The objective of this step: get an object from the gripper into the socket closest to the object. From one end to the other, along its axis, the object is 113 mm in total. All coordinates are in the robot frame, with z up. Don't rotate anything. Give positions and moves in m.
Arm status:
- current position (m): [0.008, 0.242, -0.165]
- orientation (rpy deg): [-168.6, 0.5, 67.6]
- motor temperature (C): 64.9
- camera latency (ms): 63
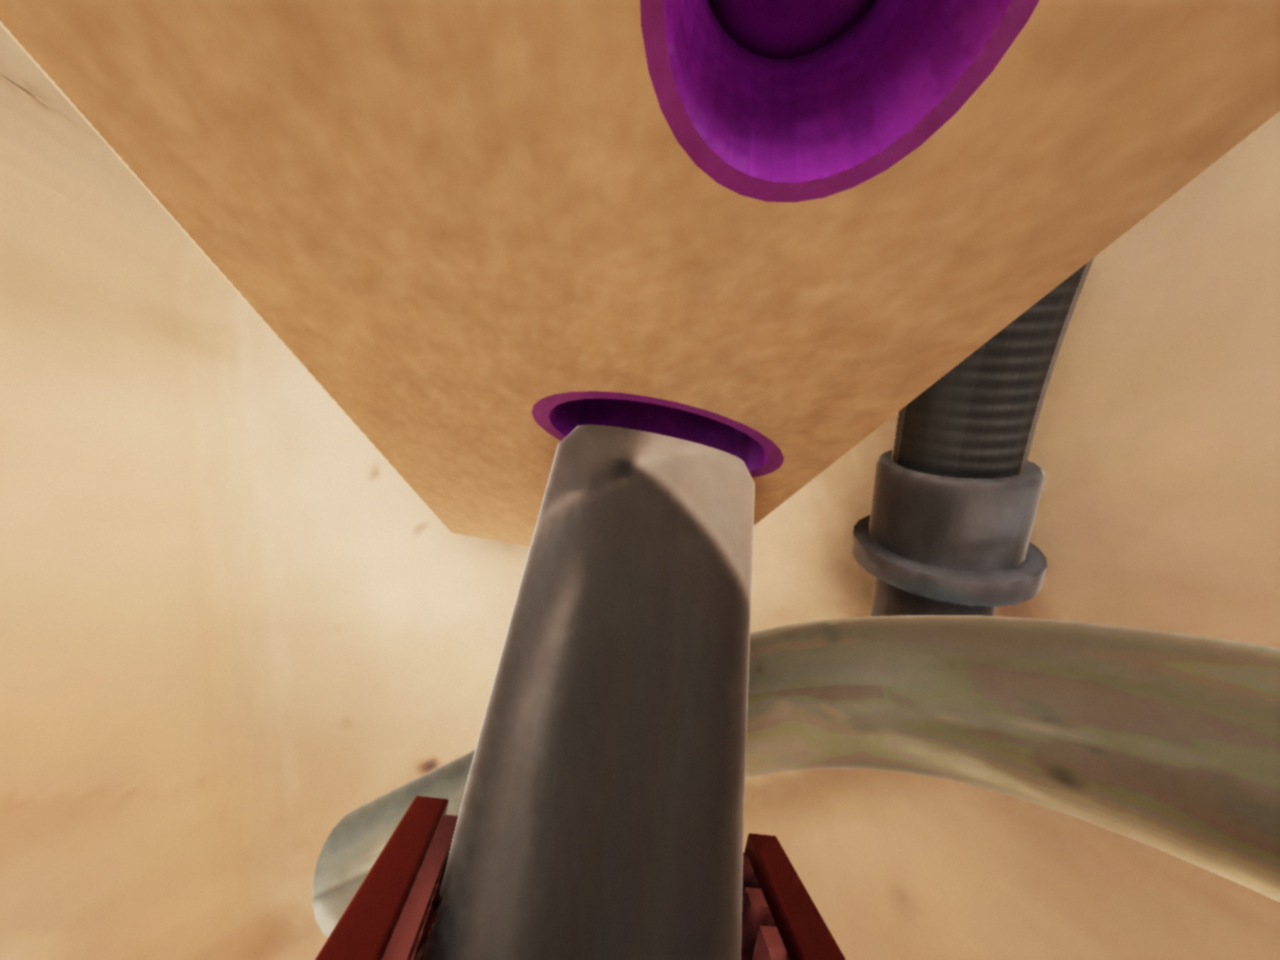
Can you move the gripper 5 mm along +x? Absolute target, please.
[0.013, 0.242, -0.165]
